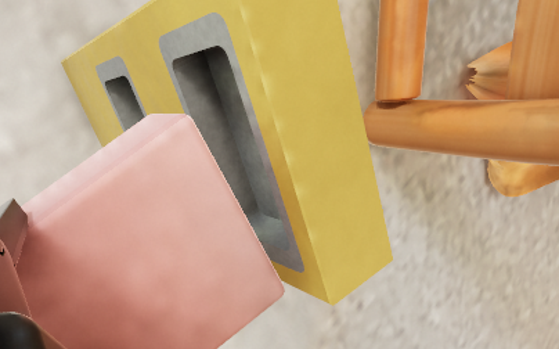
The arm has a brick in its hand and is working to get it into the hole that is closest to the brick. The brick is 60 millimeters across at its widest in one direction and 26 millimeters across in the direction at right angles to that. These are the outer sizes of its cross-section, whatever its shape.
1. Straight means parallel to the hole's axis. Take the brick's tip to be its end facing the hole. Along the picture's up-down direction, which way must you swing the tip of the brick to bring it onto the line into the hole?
Downward

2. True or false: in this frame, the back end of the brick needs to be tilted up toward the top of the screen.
True

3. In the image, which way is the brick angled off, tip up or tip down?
Tip up

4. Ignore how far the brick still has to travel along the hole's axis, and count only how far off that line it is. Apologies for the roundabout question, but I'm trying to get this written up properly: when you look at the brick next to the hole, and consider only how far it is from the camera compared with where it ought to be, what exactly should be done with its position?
Move it farther from the camera

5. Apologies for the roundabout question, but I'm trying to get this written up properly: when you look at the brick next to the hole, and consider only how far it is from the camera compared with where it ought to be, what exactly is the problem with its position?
It's too close to the camera

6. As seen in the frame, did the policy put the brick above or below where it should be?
Below

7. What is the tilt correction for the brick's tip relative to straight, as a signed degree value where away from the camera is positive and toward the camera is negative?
+8°

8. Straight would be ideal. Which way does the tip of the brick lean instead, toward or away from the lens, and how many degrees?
Toward the lens, 8°
